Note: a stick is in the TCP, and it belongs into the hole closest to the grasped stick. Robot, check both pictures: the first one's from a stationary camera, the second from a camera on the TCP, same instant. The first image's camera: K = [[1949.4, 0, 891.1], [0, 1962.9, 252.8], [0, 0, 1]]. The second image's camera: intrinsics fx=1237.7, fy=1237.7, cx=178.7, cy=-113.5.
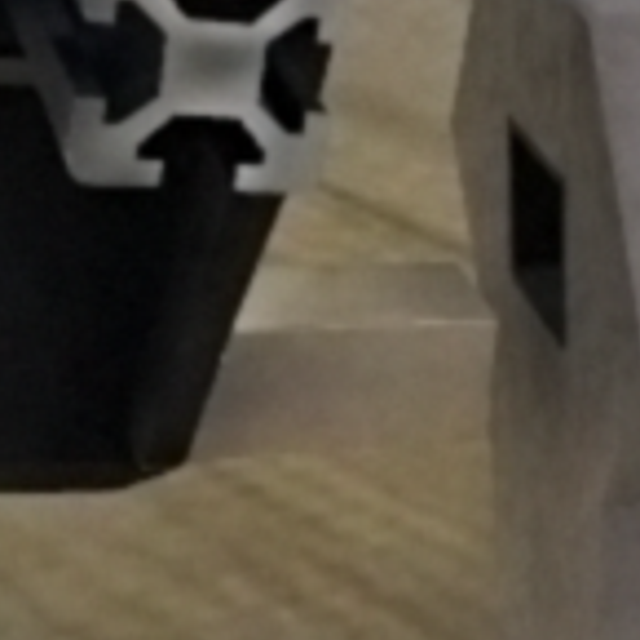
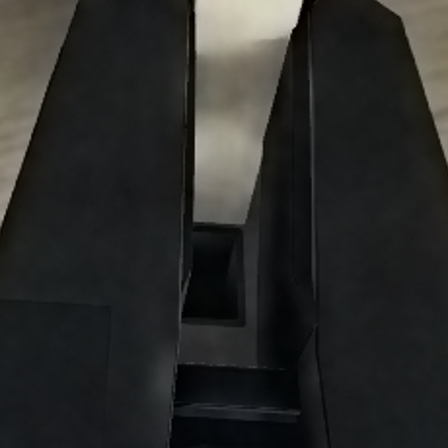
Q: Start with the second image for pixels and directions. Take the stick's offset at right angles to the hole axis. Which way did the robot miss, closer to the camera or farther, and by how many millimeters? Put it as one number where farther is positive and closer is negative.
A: +9.7 mm

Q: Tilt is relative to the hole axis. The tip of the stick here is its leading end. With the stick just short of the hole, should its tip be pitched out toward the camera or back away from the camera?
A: Out toward the camera

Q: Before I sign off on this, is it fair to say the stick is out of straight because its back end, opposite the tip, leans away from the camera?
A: No

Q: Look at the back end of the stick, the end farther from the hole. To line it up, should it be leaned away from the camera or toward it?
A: Away
